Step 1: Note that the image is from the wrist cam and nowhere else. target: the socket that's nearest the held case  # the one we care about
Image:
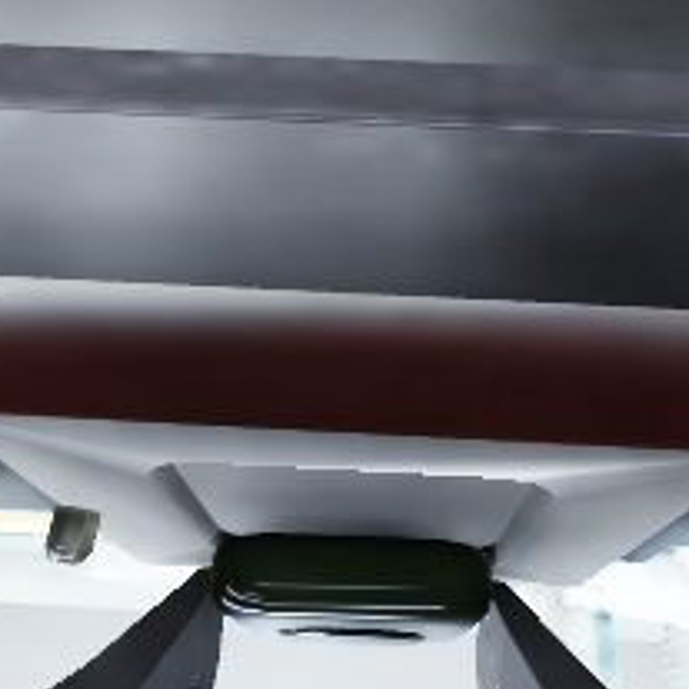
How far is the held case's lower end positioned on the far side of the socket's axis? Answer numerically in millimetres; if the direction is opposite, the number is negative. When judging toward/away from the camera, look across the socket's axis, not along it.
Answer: 16.9
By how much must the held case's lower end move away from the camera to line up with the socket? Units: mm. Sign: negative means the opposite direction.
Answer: -16.9
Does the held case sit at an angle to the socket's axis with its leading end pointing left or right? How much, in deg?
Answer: 1 degree left
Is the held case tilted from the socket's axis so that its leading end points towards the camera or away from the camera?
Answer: Towards
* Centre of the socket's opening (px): [353, 527]
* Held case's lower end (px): [354, 561]
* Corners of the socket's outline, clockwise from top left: [128, 459], [571, 482], [499, 572], [215, 556]
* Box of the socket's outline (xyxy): [128, 459, 571, 572]
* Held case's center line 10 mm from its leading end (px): [351, 630]
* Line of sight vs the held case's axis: 81 degrees
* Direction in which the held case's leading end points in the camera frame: [0.03, -0.88, 0.48]
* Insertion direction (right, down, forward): [0.05, -0.86, 0.50]
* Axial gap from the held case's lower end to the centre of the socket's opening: 1.2 mm
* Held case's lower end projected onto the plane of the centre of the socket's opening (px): [355, 553]
